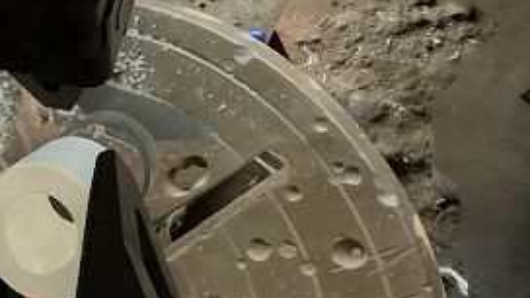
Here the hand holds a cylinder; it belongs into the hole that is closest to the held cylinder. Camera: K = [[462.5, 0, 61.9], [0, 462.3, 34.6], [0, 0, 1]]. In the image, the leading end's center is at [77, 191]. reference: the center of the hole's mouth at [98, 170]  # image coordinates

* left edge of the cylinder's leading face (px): [26, 185]
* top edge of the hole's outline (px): [98, 124]
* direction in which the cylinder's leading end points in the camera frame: [0.32, 0.00, 0.95]
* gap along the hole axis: 33.2 mm
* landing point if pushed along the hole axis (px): [103, 163]
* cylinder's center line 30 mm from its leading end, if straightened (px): [41, 229]
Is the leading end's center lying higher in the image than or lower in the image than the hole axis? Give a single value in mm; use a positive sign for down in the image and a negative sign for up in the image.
-2.9
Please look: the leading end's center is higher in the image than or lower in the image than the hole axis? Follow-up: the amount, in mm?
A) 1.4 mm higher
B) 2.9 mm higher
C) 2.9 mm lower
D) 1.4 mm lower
B
